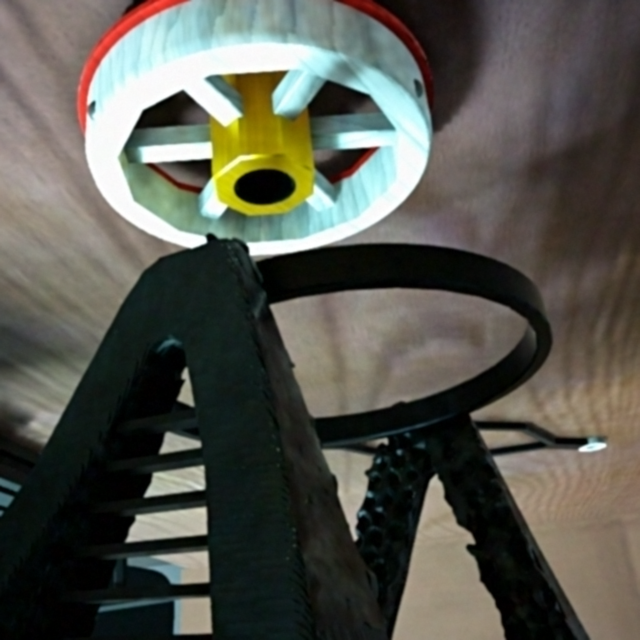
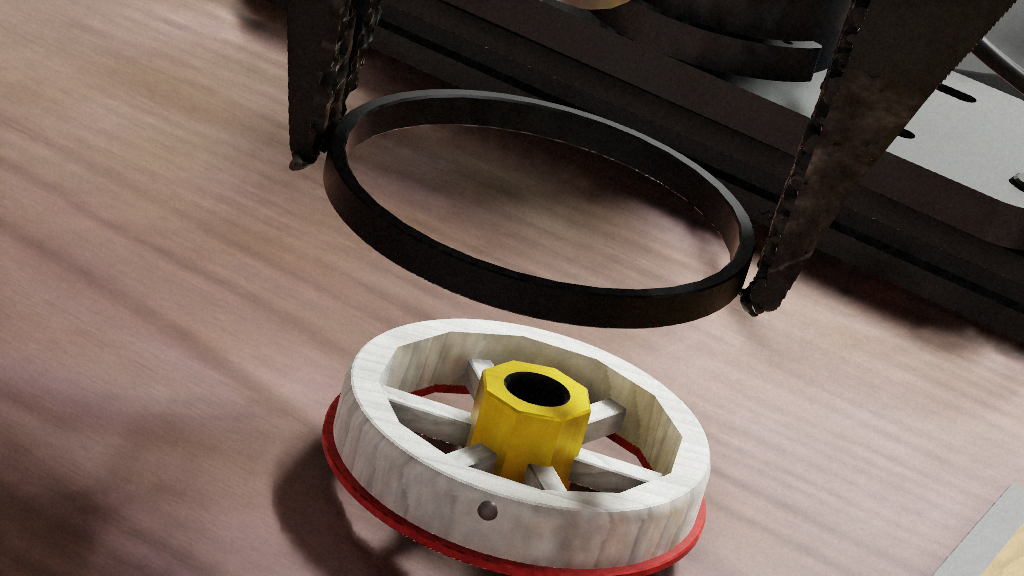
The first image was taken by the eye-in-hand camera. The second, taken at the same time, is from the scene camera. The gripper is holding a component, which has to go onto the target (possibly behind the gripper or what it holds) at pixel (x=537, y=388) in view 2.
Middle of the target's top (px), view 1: (264, 188)
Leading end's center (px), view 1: (337, 352)
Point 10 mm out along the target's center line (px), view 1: (267, 232)
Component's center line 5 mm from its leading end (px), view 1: (340, 379)
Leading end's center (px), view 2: (536, 217)
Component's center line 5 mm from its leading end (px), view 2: (543, 191)
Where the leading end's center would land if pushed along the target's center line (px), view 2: (488, 395)
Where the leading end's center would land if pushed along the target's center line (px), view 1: (318, 190)
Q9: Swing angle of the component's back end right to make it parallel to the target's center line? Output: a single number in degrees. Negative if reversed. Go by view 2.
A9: -0.2
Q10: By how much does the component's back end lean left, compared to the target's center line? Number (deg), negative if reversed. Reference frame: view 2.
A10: -0.2
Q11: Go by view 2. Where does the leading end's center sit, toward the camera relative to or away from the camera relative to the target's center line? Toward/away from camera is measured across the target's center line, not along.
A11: Toward
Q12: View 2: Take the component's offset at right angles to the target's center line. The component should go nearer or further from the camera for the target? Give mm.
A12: Further, 7.4 mm.
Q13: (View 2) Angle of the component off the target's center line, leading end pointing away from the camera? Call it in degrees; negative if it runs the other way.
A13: 1.5
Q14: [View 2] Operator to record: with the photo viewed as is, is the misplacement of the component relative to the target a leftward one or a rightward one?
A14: Leftward
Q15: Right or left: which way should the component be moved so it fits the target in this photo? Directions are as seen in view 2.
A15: right
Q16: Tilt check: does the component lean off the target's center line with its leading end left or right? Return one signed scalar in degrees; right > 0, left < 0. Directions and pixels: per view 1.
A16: -1.1
